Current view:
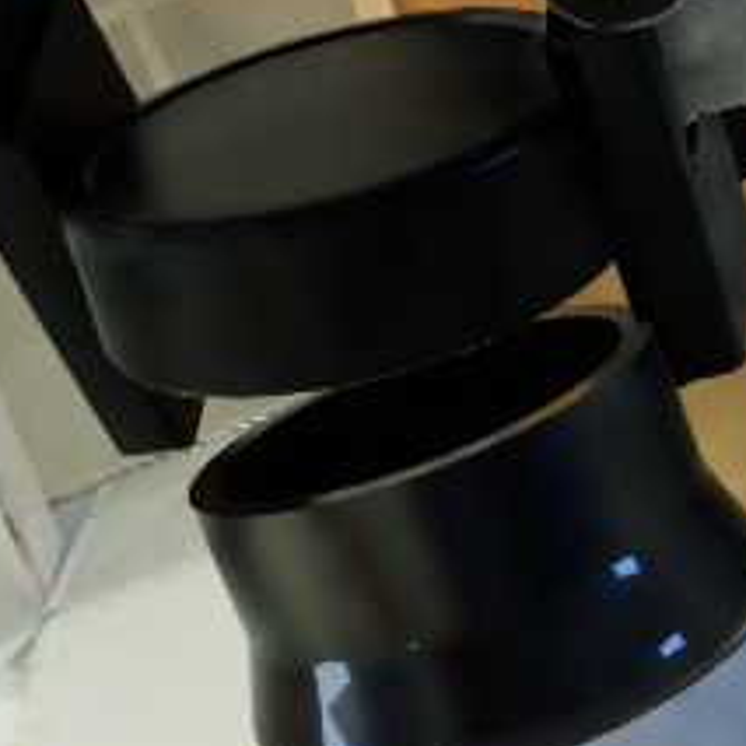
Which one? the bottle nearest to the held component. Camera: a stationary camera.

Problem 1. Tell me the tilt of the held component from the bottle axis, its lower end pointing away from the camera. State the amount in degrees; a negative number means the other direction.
11

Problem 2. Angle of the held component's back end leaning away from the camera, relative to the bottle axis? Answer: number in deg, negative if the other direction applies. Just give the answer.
-11

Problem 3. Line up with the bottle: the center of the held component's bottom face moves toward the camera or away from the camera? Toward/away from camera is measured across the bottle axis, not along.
toward

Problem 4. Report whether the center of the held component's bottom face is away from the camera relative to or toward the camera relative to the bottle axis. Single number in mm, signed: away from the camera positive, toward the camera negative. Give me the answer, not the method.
5

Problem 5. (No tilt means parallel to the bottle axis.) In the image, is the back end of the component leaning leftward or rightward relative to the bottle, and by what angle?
Rightward, 6°

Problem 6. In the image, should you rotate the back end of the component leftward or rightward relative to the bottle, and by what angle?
Leftward, 6°
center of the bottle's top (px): (418, 405)
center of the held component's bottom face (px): (371, 268)
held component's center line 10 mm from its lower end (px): (339, 154)
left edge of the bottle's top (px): (185, 497)
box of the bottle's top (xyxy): [185, 302, 652, 517]
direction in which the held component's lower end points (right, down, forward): [0.24, 0.87, 0.44]
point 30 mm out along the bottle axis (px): (278, 50)
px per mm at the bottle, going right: 12.6

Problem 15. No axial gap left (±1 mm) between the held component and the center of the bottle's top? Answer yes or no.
no
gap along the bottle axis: 11 mm
